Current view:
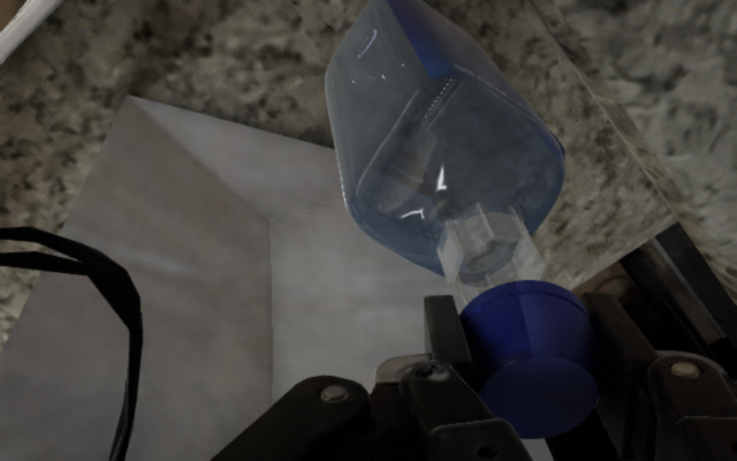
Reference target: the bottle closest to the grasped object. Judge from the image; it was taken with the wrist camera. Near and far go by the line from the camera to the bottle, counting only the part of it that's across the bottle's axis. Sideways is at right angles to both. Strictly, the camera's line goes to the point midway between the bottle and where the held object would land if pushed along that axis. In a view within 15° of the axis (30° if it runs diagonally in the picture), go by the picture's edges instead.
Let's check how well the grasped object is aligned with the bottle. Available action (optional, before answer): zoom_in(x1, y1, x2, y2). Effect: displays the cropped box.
zoom_in(370, 150, 610, 390)
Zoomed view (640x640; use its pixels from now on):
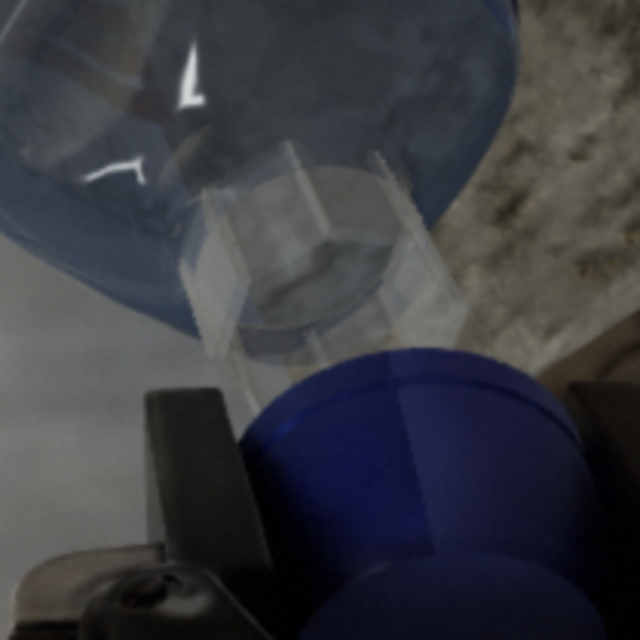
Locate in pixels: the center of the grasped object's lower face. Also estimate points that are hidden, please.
[400, 481]
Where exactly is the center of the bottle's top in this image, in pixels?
[340, 335]
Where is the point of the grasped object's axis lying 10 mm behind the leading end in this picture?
[420, 563]
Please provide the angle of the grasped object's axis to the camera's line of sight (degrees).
43.6
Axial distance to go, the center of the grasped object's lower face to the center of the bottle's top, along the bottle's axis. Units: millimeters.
23.3 mm
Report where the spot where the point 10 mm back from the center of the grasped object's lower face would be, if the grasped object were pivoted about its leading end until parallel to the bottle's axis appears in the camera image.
[434, 559]
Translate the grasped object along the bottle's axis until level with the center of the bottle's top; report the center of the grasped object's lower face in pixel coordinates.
[333, 328]
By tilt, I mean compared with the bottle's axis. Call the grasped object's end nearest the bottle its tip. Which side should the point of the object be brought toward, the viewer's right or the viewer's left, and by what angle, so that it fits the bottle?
The viewer's left, 6.8°
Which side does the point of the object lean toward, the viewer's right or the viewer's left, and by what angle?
The viewer's right, 6.8°
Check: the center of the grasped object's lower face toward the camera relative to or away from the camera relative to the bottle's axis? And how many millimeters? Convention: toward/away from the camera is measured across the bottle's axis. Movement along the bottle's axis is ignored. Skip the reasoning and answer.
1.1 mm toward
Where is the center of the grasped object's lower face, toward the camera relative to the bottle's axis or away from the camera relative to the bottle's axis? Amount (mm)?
1.1 mm toward
